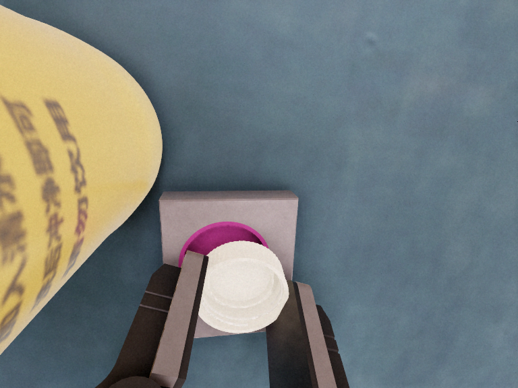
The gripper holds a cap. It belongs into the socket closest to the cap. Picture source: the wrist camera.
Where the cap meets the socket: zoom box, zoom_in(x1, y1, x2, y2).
zoom_in(140, 150, 320, 330)
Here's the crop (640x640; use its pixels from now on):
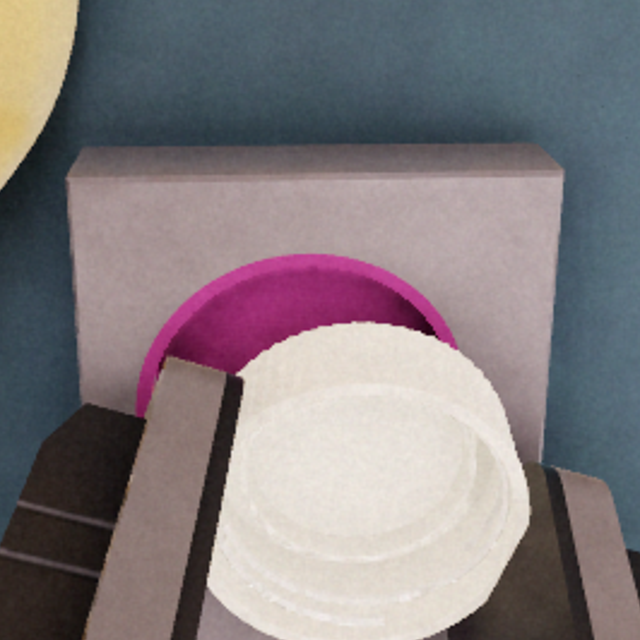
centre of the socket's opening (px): [304, 405]
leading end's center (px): [358, 445]
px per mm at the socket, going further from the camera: 8.6
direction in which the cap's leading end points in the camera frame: [-0.08, -0.39, 0.92]

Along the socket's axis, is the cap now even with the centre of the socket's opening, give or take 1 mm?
no
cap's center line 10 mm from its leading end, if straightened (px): [369, 508]

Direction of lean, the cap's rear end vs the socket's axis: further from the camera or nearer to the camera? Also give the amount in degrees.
6° further

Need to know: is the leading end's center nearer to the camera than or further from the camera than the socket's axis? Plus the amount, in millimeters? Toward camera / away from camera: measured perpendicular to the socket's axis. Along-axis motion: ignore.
1.0 mm further

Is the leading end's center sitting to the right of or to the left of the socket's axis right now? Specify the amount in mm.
4.7 mm right

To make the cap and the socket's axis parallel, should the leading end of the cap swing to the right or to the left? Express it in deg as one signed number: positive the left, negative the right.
5

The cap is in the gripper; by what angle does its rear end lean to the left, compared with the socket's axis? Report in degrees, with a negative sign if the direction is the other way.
5
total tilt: 8°
